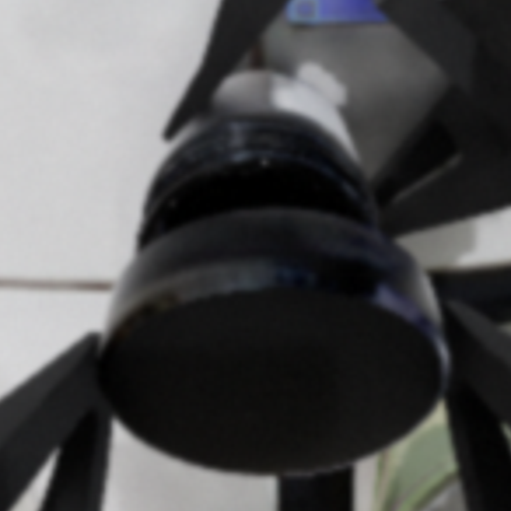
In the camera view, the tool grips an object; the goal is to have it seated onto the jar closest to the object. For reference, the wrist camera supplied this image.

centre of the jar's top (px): (257,279)
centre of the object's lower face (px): (272,332)
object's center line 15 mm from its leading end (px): (274,394)
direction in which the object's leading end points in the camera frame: [-0.01, -0.48, 0.88]
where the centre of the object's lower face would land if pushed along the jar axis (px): (272,276)
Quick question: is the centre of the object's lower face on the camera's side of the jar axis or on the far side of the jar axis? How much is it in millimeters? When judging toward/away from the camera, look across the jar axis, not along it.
camera's side, 0.8 mm
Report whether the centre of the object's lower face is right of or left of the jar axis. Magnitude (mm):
right, 3.5 mm
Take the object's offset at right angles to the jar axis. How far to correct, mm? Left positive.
3.5 mm
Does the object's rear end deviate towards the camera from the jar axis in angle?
no
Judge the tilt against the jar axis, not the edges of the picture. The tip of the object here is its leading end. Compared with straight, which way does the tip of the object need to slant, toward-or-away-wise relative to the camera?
Away from the camera
